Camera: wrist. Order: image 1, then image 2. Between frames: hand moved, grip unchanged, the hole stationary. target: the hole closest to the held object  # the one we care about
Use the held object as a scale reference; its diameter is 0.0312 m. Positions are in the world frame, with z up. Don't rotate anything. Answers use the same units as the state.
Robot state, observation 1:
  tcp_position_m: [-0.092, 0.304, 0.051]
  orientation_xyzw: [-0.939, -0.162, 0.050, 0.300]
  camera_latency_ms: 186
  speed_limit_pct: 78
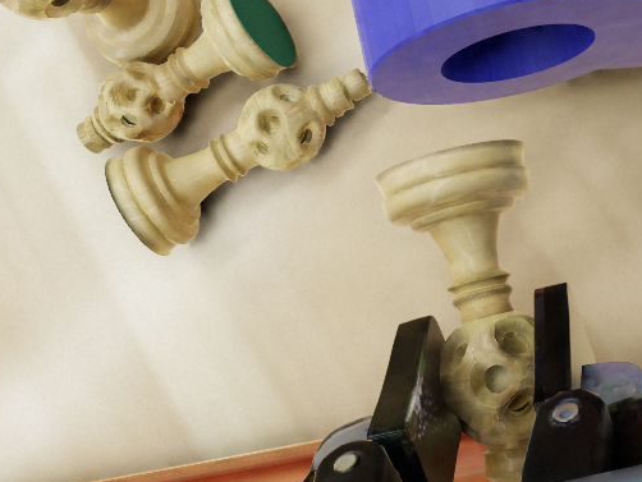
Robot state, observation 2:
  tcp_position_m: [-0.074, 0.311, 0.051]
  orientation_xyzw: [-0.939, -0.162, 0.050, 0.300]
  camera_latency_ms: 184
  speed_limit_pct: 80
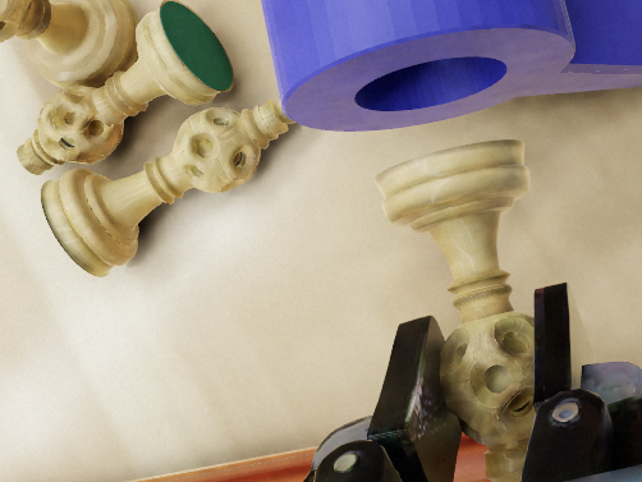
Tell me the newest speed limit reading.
80%
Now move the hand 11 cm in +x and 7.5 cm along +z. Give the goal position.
[0.036, 0.311, 0.126]
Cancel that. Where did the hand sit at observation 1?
[-0.092, 0.304, 0.051]
